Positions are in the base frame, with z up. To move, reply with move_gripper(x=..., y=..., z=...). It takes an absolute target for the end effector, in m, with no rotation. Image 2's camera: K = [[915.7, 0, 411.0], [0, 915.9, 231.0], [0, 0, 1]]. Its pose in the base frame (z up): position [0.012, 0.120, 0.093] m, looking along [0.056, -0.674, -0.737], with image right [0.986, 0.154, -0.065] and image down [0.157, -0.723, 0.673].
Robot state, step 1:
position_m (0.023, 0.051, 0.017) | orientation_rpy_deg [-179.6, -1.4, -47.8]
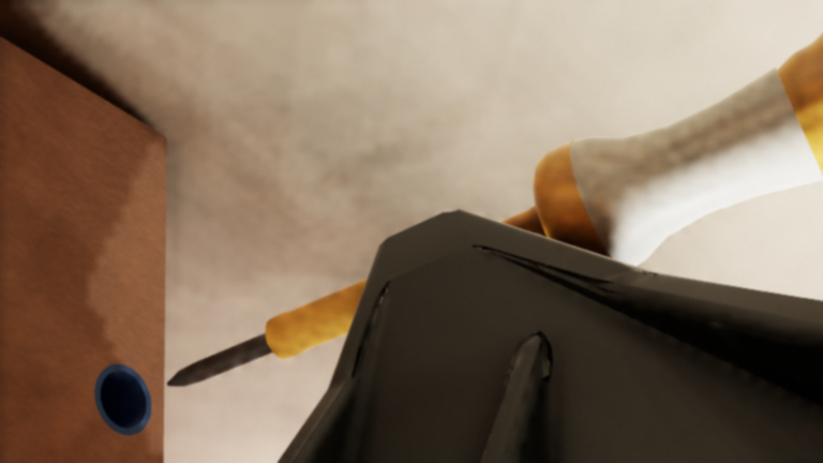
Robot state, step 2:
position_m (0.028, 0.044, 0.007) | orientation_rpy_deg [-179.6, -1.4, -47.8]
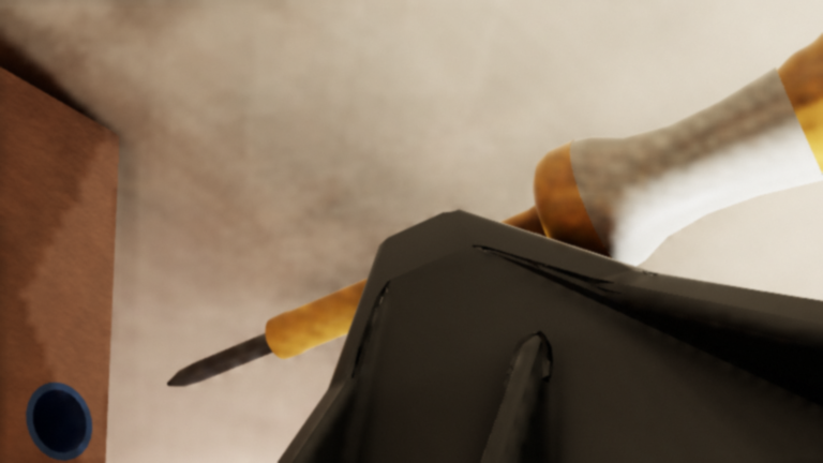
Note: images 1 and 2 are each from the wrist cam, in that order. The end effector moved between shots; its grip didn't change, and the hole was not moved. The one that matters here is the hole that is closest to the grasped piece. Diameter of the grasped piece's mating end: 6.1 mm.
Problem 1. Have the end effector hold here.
move_gripper(x=0.028, y=0.044, z=0.007)
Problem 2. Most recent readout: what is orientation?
[-179.6, -1.4, -47.8]
